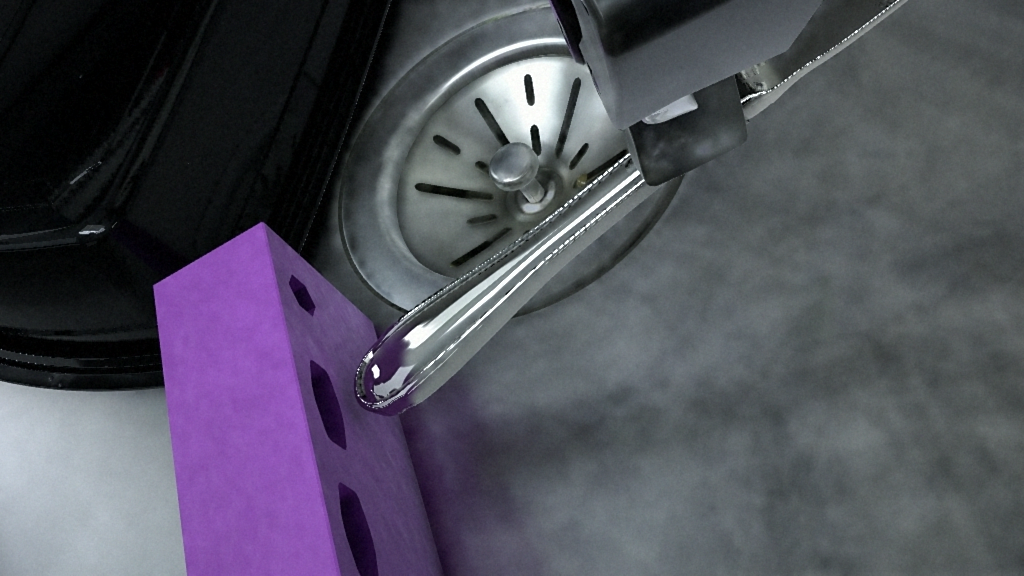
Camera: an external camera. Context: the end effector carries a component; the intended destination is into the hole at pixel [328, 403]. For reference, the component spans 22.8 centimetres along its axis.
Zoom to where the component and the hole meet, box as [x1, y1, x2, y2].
[230, 150, 630, 550]
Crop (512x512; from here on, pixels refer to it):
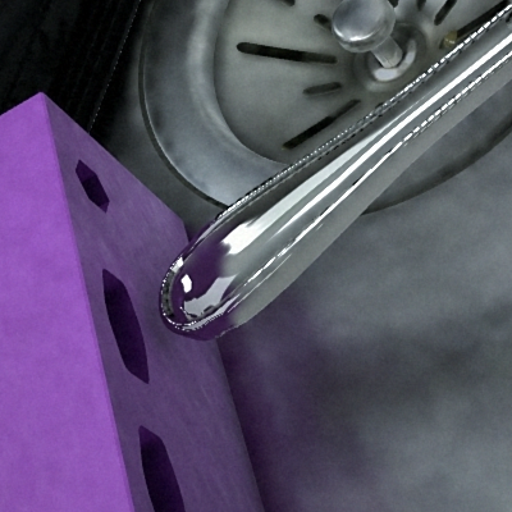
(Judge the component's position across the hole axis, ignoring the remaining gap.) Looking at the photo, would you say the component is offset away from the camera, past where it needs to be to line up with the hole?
Yes
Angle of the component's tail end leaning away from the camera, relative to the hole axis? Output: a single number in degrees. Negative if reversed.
-16
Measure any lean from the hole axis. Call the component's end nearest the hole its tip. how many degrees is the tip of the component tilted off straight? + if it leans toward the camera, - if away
-16°
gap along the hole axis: 3 mm
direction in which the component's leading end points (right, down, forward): [-0.71, 0.57, 0.41]
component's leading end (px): (170, 317)
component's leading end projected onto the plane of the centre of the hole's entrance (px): (156, 324)
